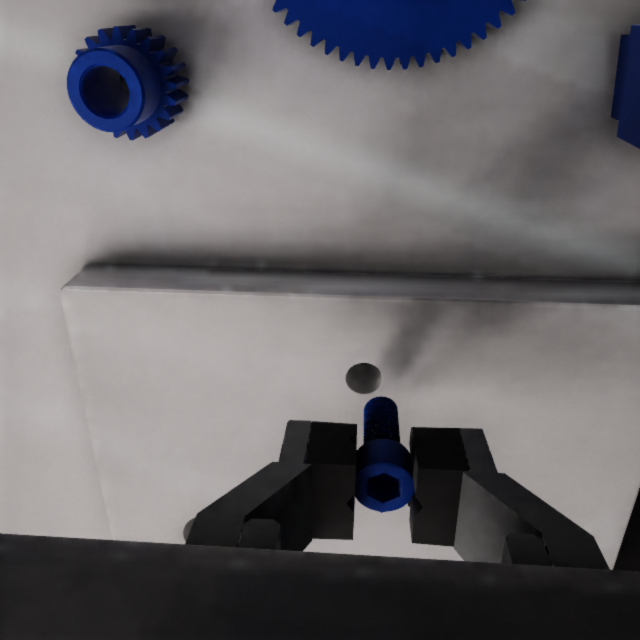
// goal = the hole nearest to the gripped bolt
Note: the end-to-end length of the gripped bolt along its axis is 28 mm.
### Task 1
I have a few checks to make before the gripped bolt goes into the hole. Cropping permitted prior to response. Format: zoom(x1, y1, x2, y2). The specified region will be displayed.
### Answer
zoom(270, 310, 490, 530)
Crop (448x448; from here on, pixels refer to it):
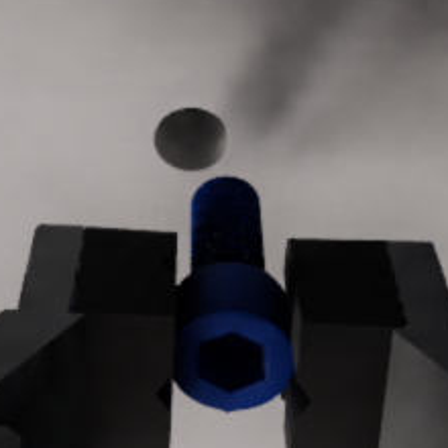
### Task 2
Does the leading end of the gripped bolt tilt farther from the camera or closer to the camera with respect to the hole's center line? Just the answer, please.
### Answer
farther
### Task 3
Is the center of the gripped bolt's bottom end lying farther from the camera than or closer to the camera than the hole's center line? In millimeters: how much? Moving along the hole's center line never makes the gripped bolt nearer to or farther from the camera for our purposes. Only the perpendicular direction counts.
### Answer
farther, 3.4 mm
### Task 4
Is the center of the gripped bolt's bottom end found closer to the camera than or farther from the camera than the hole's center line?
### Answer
farther
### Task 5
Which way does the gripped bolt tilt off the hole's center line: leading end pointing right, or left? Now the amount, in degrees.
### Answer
0°
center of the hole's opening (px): (191, 140)
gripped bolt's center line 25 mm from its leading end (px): (230, 341)
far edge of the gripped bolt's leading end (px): (225, 231)
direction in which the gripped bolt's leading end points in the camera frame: [0.07, -0.42, 0.91]
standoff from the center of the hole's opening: 8.4 mm
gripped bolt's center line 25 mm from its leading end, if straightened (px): (229, 350)
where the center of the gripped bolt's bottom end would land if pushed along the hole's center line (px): (224, 162)
